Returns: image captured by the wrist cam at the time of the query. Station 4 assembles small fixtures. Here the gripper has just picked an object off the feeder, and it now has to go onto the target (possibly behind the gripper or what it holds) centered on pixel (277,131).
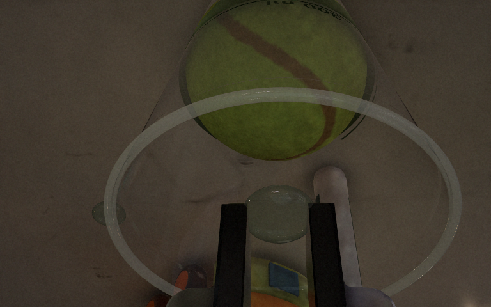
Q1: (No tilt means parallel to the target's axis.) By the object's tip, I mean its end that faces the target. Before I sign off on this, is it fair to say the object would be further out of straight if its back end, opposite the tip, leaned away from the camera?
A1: No
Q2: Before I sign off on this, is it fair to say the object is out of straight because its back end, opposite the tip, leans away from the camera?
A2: No
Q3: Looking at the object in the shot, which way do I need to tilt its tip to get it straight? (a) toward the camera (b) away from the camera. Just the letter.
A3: a
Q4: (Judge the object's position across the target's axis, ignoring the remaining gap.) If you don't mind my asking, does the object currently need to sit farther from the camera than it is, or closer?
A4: closer
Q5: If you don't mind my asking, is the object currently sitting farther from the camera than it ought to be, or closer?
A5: farther
